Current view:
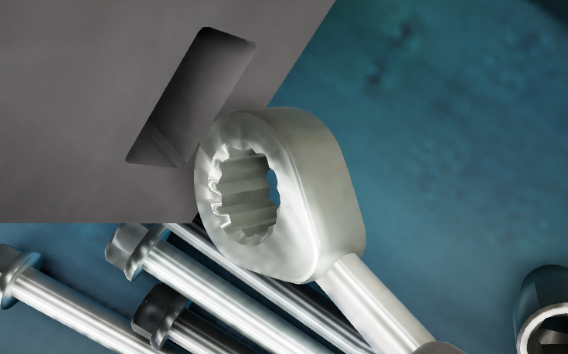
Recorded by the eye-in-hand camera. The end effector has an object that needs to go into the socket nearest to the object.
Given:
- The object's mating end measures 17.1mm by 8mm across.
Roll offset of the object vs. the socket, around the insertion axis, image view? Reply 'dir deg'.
ccw 14

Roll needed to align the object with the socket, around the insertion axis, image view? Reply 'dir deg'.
cw 14

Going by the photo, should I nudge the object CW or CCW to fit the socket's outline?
Nudge it 14° CW.
